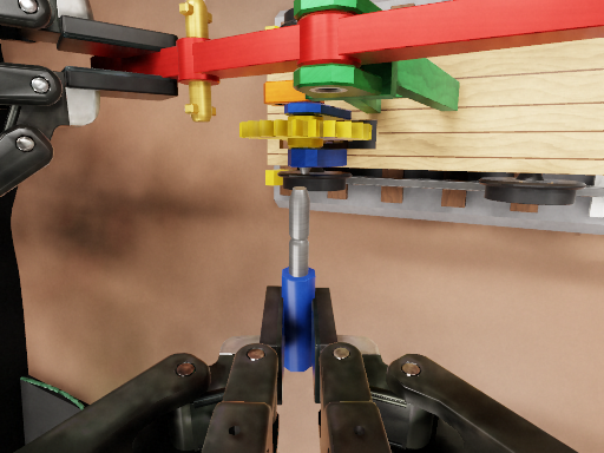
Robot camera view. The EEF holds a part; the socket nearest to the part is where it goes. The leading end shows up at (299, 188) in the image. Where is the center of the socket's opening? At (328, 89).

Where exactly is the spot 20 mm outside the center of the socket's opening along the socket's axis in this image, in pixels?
(326, 154)
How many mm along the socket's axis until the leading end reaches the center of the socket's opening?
31.1 mm
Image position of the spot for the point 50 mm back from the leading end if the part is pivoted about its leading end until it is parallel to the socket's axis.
(298, 329)
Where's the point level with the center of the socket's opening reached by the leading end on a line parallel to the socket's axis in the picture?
(300, 89)
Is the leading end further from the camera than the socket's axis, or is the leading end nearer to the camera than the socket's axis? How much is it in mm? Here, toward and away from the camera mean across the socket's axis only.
Can't tell exactly from this view: somewhere between 8.0 mm nearer and 2.0 mm further. A closer look or another angle would help.
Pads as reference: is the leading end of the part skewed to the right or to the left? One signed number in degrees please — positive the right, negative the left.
0
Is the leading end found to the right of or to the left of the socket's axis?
left
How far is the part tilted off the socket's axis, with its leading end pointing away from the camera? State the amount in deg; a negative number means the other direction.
-11
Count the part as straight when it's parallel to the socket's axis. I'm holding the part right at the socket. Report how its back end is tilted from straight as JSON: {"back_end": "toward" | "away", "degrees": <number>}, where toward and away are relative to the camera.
{"back_end": "away", "degrees": 11}
